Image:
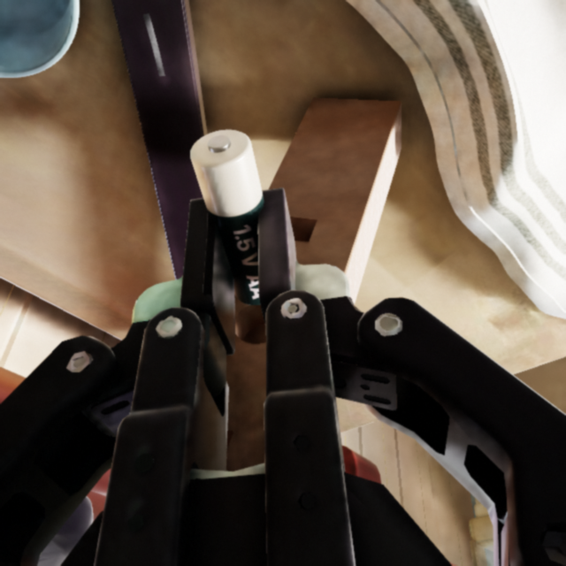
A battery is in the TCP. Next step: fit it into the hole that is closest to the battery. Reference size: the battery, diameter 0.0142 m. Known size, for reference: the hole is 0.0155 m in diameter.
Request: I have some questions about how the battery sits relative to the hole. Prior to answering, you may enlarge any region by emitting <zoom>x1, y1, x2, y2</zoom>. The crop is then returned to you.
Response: <zoom>130, 170, 370, 410</zoom>
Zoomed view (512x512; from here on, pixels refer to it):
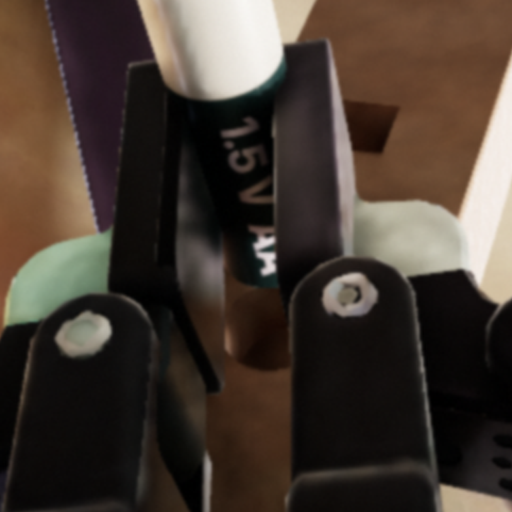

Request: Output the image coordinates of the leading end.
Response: (275, 253)

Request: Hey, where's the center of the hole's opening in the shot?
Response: (275, 324)

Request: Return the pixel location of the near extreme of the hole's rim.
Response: (288, 367)

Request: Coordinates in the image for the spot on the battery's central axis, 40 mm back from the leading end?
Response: (210, 18)

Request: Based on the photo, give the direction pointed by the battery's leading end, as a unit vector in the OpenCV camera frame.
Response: [0.15, 0.67, 0.73]

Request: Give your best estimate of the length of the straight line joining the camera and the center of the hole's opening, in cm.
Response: 17.1 cm

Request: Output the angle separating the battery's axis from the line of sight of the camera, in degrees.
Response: 43°

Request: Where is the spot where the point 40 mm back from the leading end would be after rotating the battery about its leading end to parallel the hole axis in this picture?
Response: (208, 26)

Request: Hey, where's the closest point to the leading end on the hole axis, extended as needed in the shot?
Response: (258, 271)

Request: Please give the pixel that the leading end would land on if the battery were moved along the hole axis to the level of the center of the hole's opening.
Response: (291, 307)

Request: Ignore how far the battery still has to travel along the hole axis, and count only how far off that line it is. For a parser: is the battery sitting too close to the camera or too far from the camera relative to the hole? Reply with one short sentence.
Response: It is too far from the camera.

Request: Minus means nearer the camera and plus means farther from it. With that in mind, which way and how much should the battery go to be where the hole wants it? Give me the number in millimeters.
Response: -2 mm

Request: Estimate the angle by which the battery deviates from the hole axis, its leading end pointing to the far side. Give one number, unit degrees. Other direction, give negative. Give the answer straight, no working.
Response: -2

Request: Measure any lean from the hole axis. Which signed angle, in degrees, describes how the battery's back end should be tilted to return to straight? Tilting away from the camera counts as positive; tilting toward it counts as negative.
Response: -2°
